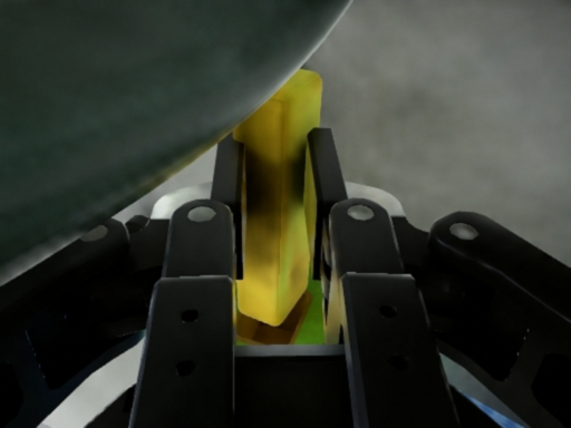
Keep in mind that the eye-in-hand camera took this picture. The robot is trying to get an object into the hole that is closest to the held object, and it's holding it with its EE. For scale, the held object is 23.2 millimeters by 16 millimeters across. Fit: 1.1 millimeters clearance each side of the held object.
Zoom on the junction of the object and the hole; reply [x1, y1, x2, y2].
[70, 78, 420, 428]
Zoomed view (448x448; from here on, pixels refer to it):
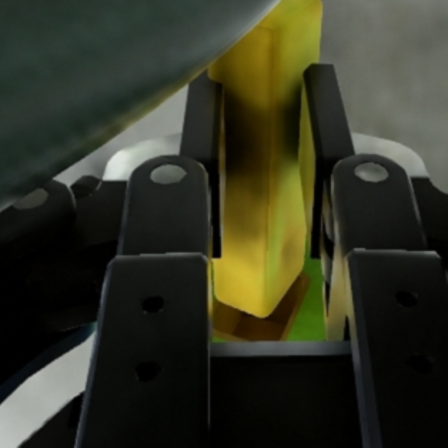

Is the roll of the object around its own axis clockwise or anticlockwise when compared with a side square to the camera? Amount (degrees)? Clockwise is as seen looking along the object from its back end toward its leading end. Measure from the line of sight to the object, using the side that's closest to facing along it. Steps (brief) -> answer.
Across its leading end, its midline runs from x=233, y=275 to x=286, y=295
Square to the camera, that would run from x=230, y=284 to x=289, y=286
So it's rolled about 27° clockwise
Answer: clockwise, 27°

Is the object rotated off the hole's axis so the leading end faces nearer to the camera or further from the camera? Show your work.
If it were straight, the object would be seen about 45° from end-on
It's seen about 47° from end-on
Its back end leans 47 - 45 = 2° further from the camera, so its leading end points nearer to the camera
Answer: nearer

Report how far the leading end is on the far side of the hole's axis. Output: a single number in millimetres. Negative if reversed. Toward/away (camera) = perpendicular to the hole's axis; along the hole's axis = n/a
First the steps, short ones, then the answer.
Leading end at x=259, y=285, hole at x=258, y=301
Gap along the axis ≈ 2.7 mm
Pushed straight in, it lands at x=259, y=292
Its miss has a component of 8.5 px further from the camera
Scale that way ≈ 2.87 px/mm
Offset = 8.5 / 2.87 = 3.0 mm
Answer: 3.0

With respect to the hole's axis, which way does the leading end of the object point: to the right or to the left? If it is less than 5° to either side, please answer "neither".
neither

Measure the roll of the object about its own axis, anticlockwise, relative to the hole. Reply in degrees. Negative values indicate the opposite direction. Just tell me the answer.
-8

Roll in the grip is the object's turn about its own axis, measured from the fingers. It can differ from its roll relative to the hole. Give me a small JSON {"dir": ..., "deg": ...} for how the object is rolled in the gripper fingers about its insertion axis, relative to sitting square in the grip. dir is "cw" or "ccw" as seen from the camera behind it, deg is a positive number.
{"dir": "cw", "deg": 29}

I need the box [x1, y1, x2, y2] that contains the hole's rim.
[205, 260, 307, 348]

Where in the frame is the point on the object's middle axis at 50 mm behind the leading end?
x=263, y=110

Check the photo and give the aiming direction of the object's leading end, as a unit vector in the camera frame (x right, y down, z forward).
[-0.03, 0.83, 0.55]

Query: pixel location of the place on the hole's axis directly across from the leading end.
x=258, y=293
